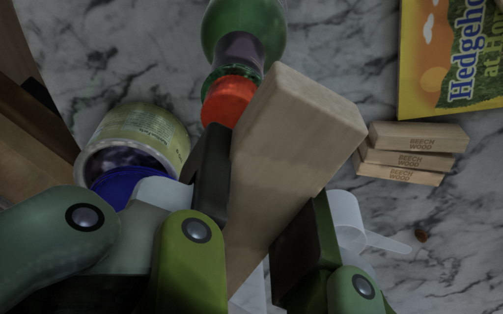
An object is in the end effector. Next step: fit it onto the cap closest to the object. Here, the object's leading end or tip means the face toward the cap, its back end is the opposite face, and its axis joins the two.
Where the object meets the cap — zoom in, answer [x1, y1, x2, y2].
[80, 4, 390, 314]
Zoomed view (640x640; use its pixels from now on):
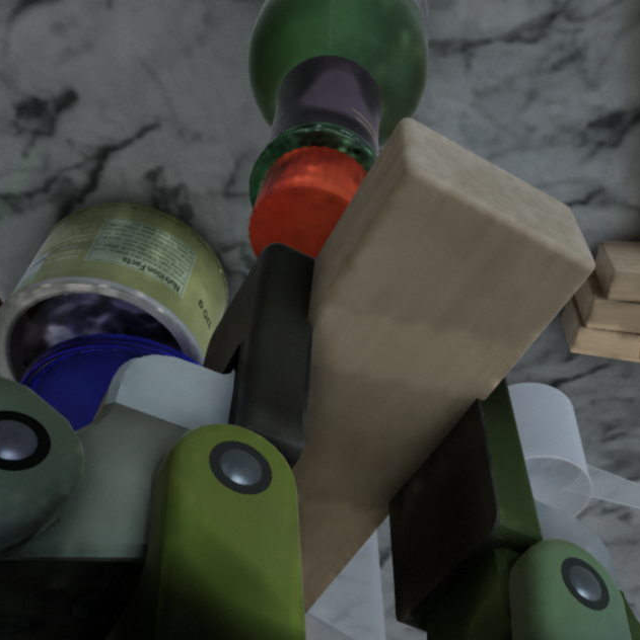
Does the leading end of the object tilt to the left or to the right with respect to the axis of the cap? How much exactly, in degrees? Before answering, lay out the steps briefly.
Leading end at (343, 369)
10 mm back along its center line: (343, 415)
If it were straight, that would be at (340, 417)
The difference has a component of 2.6 px to the right
At about 7.43 px/mm, that's 2.6 / 7.43 = 0.3 mm
Its back end leans asin(0.3 / 10) = 2° that way, so its leading end points to the left
Answer: 2 degrees left
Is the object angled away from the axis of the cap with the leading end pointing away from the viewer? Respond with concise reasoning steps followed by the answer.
Leading end at (343, 369)
10 mm back along its center line: (343, 415)
If it were straight, that would be at (340, 417)
The difference has a component of 2.0 px toward the viewer
At about 5.46 px/mm, that's 2.0 / 5.46 = 0.4 mm
Its back end leans asin(0.4 / 10) = 2° that way, so its leading end points away from the viewer
Answer: yes
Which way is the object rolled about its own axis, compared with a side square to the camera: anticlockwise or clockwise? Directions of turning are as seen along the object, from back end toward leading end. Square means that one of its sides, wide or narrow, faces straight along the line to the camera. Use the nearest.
clockwise
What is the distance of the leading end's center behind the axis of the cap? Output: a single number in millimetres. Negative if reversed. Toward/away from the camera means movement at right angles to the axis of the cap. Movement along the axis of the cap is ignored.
-3.4
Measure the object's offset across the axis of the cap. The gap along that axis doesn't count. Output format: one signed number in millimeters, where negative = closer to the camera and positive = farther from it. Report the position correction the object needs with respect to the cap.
3.4
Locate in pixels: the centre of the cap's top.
(310, 240)
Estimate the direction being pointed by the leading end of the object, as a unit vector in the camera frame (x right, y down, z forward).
[0.00, -0.57, 0.82]
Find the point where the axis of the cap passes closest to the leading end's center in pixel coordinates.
(288, 381)
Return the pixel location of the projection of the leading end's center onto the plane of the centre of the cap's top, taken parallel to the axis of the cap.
(354, 228)
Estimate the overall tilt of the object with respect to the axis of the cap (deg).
3
